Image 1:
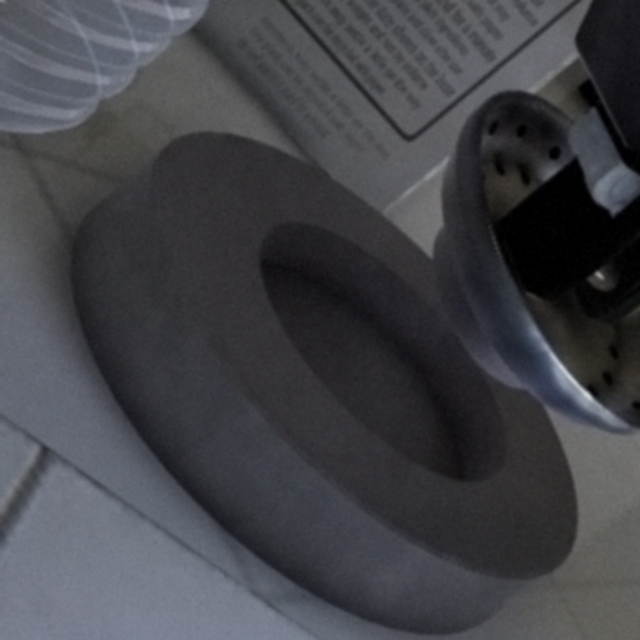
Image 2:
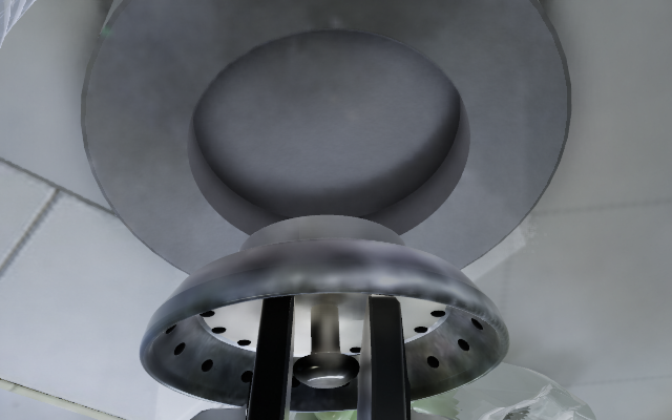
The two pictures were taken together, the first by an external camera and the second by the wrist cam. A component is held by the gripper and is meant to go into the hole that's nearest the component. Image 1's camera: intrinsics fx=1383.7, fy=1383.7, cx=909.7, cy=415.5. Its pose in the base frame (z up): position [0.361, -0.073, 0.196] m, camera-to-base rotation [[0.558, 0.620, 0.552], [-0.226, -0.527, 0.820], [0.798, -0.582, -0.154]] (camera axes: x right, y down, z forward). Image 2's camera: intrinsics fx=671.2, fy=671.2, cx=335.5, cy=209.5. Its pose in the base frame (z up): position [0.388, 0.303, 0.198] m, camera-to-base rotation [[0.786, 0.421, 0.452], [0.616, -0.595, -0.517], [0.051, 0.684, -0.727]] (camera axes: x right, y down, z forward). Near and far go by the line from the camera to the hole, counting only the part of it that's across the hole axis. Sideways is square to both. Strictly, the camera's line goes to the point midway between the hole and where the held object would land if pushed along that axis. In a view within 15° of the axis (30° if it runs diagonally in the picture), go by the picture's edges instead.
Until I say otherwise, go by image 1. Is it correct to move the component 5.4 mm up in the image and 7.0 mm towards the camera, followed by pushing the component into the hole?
No. That move goes the wrong way. Swing the component's rear end 13° up in the image and 9° away from the camera, pivoting on its leading end. Shift the component 5.4 mm up in the image and 7.0 mm away from the camera. Then push it straight in.
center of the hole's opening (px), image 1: (392,351)
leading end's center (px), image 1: (491,305)
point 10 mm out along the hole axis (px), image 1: (425,325)
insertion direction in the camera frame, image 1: [-0.80, 0.58, 0.15]
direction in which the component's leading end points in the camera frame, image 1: [-0.91, 0.35, 0.24]
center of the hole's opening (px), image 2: (329,156)
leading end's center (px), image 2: (322,256)
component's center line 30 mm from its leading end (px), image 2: (326,381)
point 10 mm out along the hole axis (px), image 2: (331,181)
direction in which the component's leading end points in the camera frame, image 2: [-0.04, -0.85, 0.52]
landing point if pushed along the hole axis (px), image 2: (319,181)
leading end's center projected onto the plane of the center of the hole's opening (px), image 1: (399,377)
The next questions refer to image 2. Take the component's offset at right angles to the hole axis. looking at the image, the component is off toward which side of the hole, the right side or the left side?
the left side
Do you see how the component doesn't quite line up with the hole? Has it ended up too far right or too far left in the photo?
It's ended up too far left.
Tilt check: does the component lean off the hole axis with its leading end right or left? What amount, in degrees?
right, 1°
